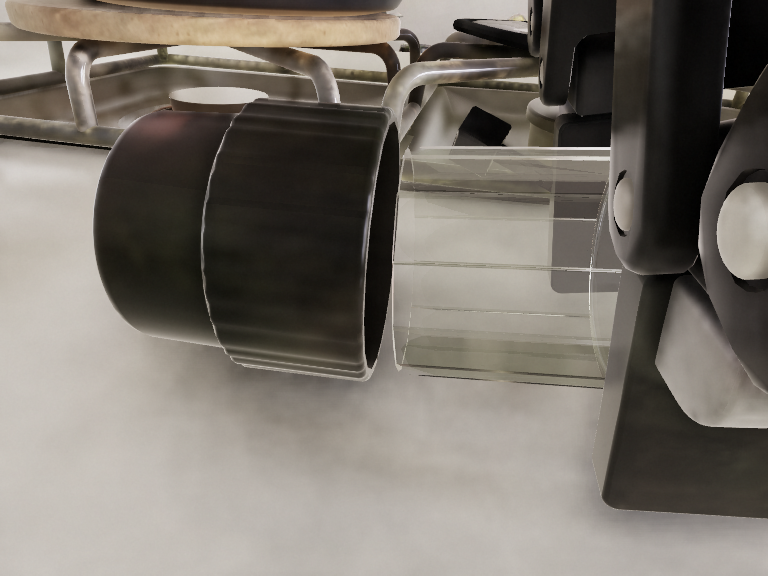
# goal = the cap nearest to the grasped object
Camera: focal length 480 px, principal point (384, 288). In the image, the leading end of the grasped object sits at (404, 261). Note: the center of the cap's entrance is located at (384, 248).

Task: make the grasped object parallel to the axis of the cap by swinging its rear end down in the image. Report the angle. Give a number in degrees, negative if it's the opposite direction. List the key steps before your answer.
Leading end at (404, 261)
30 mm back along its center line: (594, 269)
If it were straight, that would be at (591, 279)
The difference has a component of 11.2 px up in the image
At about 6.31 px/mm, that's 11.2 / 6.31 = 1.8 mm
Its rear end leans asin(1.8 / 30) = 3° that way, so its leading end points down in the image
Answer: 3

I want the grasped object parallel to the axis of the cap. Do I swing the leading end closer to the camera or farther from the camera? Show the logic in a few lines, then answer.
Leading end at (404, 261)
30 mm back along its center line: (594, 269)
If it were straight, that would be at (591, 279)
The difference has a component of 2.1 px closer to the camera
At about 2.09 px/mm, that's 2.1 / 2.09 = 1.0 mm
Its rear end leans asin(1.0 / 30) = 2° that way, so its leading end points farther from the camera
Answer: Closer

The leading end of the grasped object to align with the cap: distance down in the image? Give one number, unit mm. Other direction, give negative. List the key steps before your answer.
Leading end at (404, 261), cap at (384, 248)
Gap along the axis ≈ 3.5 mm
Pushed straight in, it lands at (384, 259)
Its miss has a component of 11.2 px down in the image
Scale that way ≈ 6.08 px/mm
Offset = 11.2 / 6.08 = 1.8 mm
Answer: -1.8
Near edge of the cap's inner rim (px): (368, 244)
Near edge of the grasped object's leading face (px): (391, 261)
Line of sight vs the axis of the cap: 84 degrees
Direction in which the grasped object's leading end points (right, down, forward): [-0.99, -0.05, 0.13]
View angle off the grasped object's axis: 85 degrees
